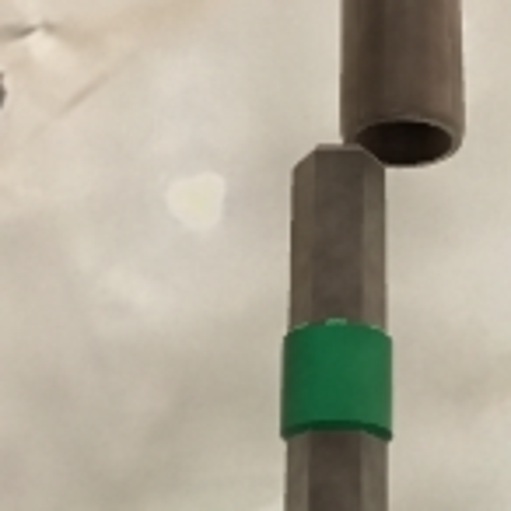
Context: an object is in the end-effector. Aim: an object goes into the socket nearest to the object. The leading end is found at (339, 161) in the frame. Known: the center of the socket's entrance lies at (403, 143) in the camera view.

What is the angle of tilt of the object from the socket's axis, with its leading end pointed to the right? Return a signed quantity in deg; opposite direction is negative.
0
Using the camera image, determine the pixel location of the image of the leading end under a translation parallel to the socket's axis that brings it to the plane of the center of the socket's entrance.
(339, 151)
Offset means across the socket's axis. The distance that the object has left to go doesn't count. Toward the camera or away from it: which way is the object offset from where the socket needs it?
Away
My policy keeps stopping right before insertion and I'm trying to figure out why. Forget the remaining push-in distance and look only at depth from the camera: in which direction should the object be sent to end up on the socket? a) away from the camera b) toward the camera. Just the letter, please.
b
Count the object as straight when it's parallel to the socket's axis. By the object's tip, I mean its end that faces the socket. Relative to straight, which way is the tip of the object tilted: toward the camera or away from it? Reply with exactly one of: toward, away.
away
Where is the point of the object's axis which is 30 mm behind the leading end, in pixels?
(336, 457)
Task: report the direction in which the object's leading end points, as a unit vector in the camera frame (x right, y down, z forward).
[0.00, -0.93, 0.37]
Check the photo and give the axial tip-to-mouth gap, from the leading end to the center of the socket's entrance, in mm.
1 mm
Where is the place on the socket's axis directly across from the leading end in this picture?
(403, 153)
